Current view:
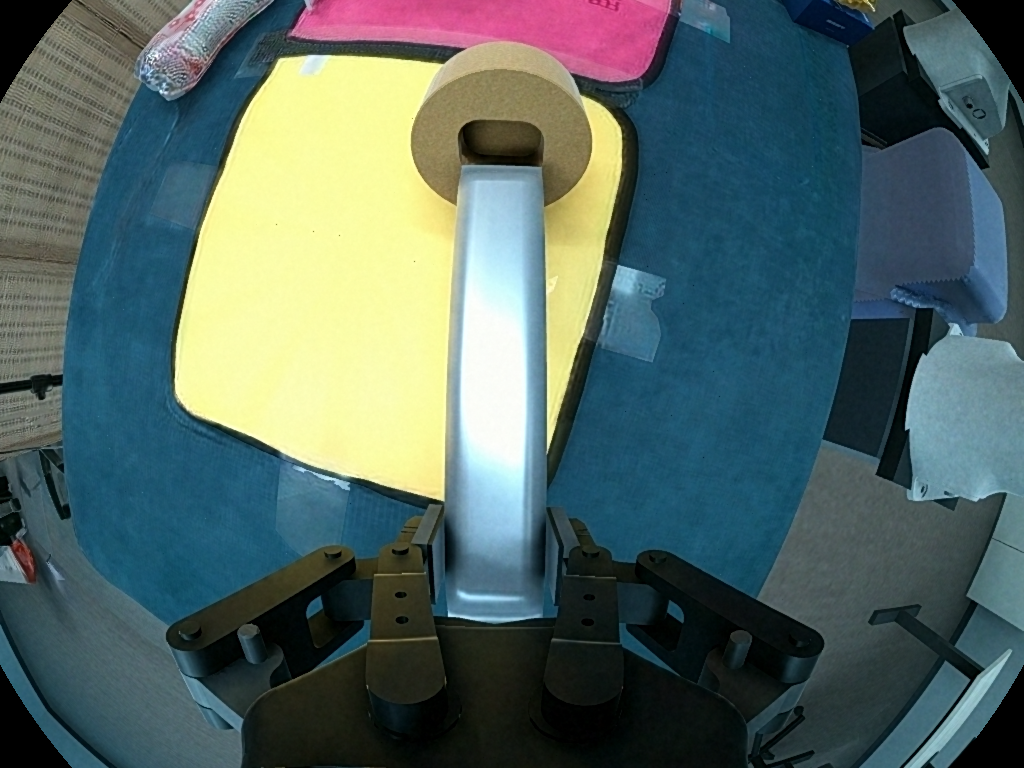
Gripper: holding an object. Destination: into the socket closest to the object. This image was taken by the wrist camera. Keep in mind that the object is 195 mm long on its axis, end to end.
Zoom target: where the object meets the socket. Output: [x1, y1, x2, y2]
[310, 110, 700, 500]
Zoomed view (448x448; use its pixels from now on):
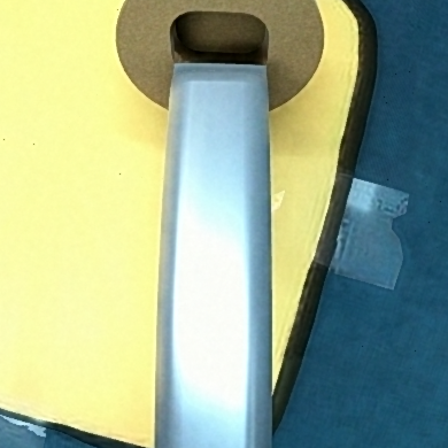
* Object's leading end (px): (220, 63)
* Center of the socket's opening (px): (219, 45)
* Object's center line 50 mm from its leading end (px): (217, 173)
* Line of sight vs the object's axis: 51 degrees
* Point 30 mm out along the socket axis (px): (217, 89)
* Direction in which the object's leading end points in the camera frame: [0.01, -0.99, 0.14]
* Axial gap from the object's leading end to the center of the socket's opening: 1.7 mm
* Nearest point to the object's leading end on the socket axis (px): (219, 47)
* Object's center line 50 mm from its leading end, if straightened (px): (217, 147)
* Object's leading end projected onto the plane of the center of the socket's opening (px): (220, 61)
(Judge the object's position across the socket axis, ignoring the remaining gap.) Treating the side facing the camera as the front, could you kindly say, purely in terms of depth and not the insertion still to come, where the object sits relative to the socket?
Behind it
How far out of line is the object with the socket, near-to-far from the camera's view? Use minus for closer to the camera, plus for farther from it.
+7.5 mm
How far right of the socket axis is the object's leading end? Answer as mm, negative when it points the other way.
0.7
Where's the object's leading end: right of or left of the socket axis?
Right
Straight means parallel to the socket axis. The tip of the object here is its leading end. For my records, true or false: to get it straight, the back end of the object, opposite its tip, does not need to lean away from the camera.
True
